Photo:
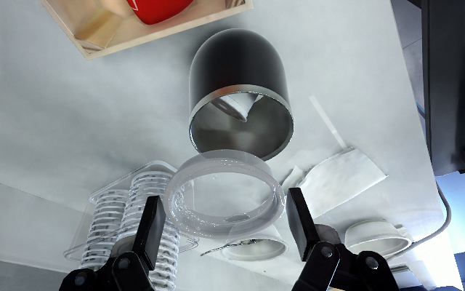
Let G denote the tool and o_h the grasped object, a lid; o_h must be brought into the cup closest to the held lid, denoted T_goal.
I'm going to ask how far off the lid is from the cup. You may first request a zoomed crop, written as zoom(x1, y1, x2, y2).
zoom(140, 80, 350, 290)
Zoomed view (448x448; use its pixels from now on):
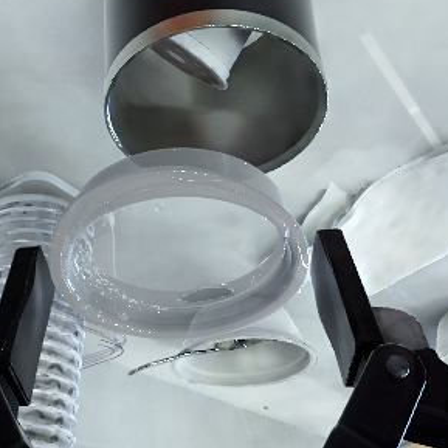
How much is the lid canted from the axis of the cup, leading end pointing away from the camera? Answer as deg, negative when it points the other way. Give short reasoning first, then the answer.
If it were straight, the lid would be seen about 58° from end-on
It's seen about 50° from end-on
Its tail end leans 58 - 50 = 8° towards the camera, so its leading end points away from the camera
So: 8
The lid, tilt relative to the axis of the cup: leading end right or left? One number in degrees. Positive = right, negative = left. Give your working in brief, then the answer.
Leading end at (181, 229)
20 mm back along its center line: (182, 281)
If it were straight, that would be at (182, 286)
The difference has a component of 0.8 px right
At about 3.32 px/mm, that's 0.8 / 3.32 = 0.2 mm
Its tail end leans asin(0.2 / 20) = 1° that way, so its leading end points left
So: -1
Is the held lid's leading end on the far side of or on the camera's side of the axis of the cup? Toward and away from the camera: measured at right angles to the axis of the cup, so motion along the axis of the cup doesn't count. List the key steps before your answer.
Leading end at (181, 229), cup at (216, 117)
Gap along the axis ≈ 35.2 mm
Pushed straight in, it lands at (179, 149)
Its miss has a component of 30.1 px away from the camera
Scale that way ≈ 1.86 px/mm
Offset = 30.1 / 1.86 = 16.2 mm
So: far side
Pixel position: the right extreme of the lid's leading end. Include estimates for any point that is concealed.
(290, 223)
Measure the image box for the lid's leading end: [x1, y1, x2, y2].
[70, 147, 287, 292]
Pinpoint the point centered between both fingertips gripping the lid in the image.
(179, 228)
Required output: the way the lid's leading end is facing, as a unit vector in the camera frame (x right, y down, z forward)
[-0.04, -0.64, 0.77]
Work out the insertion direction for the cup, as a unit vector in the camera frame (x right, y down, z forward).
[-0.03, -0.74, 0.67]
